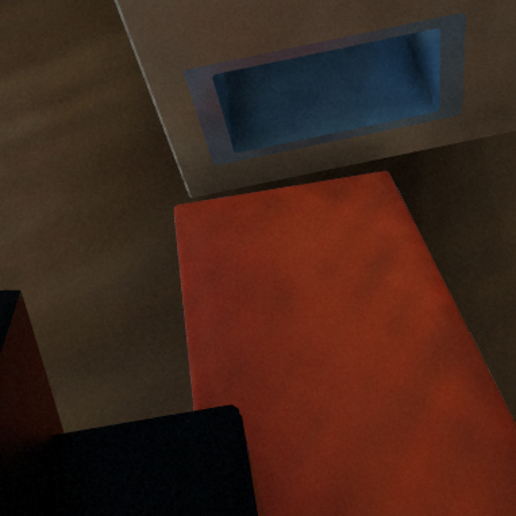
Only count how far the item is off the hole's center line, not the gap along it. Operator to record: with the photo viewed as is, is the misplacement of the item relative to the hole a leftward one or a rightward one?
Leftward

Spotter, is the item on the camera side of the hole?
No

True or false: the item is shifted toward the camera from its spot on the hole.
False

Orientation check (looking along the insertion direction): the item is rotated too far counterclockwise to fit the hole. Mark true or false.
False

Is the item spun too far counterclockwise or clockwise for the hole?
Clockwise

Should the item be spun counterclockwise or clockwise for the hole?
Counterclockwise

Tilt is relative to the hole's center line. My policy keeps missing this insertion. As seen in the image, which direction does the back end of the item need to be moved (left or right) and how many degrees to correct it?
Left, 5 degrees

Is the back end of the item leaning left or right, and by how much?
Right, 5°

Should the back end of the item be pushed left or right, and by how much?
Left, 5°

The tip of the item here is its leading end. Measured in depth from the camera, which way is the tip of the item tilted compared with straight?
Away from the camera

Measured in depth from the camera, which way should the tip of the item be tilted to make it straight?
Toward the camera
